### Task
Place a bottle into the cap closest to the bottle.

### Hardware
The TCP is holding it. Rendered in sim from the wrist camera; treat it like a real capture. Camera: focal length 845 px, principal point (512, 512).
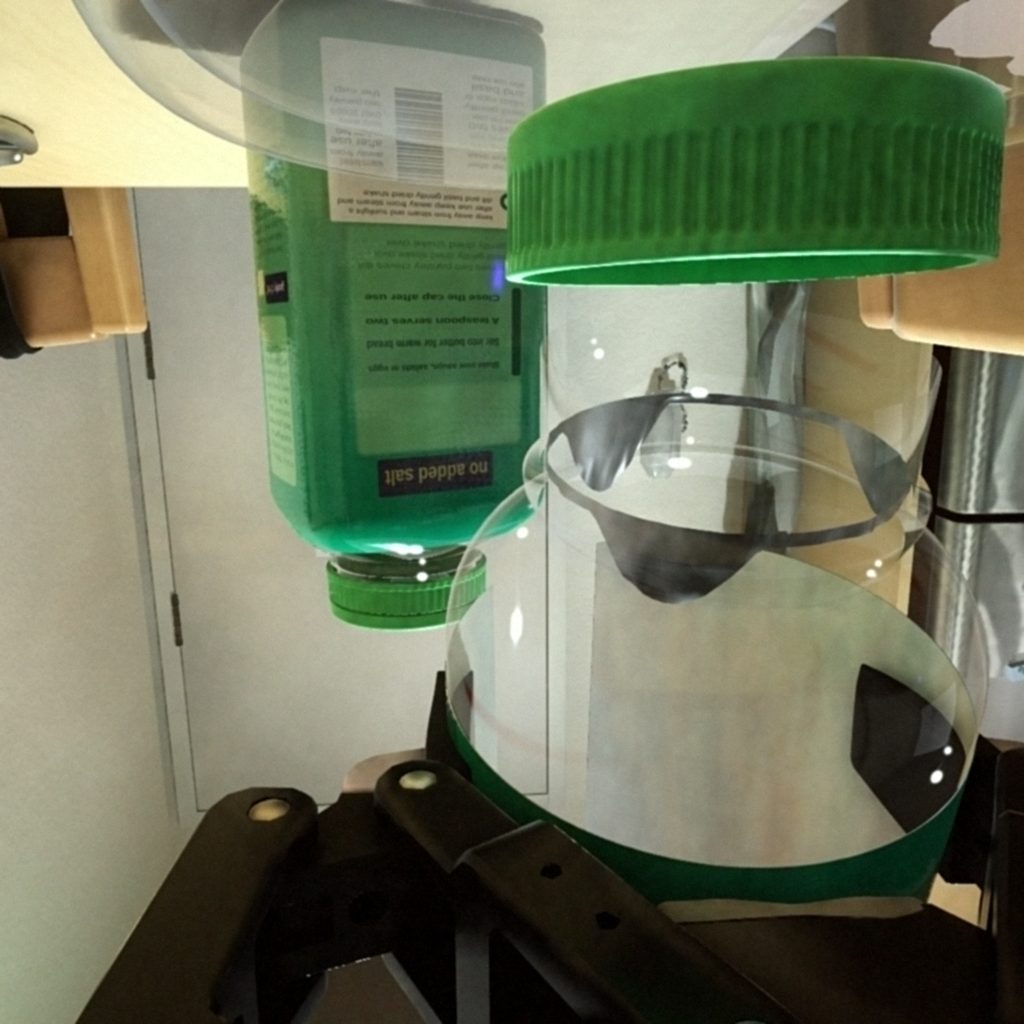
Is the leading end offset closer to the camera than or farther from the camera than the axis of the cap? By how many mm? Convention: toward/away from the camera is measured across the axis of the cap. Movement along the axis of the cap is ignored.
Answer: Unclear from this view: somewhere between 7 mm closer and 3 mm farther. I'd look again from closer, or from another side.
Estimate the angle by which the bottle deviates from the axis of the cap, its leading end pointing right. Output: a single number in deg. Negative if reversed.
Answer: 4
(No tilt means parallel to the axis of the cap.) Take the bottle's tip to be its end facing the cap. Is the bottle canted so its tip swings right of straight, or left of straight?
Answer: Right
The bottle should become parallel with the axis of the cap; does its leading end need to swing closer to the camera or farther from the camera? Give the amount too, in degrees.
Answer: farther, 14°
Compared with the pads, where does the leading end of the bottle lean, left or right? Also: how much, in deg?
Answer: 0°
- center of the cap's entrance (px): (734, 269)
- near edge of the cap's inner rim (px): (735, 253)
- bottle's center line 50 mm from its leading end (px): (697, 656)
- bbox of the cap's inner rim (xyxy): [522, 252, 977, 279]
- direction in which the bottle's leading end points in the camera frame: [-0.01, -0.89, -0.46]
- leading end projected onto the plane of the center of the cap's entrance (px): (735, 269)
